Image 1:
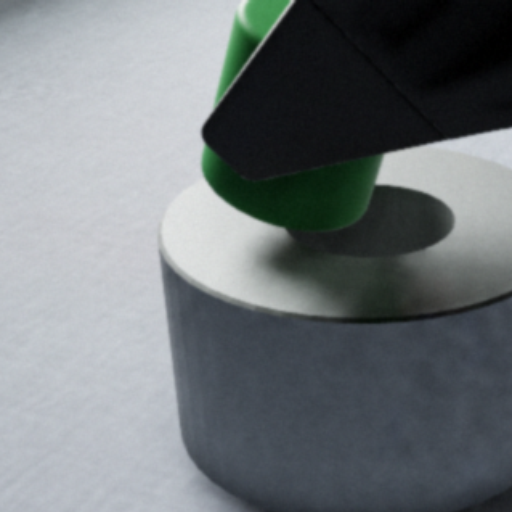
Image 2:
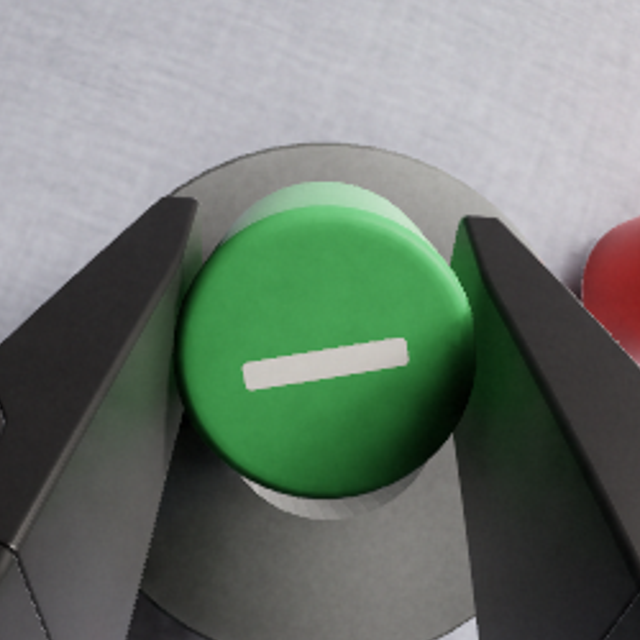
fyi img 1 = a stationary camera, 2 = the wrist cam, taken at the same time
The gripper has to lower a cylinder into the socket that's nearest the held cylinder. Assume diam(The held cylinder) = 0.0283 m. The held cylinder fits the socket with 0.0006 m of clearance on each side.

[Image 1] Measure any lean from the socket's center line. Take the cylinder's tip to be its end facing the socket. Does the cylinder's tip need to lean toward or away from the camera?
It needs to lean toward the camera.
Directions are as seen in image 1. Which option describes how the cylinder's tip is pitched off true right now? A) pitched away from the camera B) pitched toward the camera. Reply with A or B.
A
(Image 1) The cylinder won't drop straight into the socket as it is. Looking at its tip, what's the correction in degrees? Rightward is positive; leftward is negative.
+16°
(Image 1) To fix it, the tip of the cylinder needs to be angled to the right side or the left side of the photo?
It needs to be angled to the right side.
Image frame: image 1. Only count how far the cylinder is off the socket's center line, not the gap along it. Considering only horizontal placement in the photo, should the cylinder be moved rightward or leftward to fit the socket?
It should be moved rightward.
